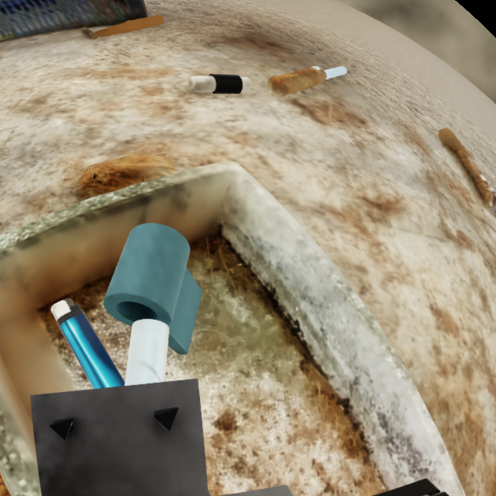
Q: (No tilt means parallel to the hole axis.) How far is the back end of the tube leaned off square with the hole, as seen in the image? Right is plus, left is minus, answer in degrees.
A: 10°
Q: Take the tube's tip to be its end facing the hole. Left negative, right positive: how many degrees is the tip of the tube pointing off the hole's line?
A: -10°
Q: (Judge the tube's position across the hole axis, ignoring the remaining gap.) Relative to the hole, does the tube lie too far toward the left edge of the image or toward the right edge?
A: It lies too far toward the right edge.
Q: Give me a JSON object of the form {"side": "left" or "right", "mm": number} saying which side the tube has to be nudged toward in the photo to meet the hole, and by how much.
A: {"side": "left", "mm": 9}
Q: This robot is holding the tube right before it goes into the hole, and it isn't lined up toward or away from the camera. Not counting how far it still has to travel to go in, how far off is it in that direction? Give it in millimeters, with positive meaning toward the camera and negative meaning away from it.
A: -2 mm
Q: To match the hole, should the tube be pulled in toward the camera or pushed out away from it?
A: Pulled in
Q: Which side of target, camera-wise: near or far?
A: Far.
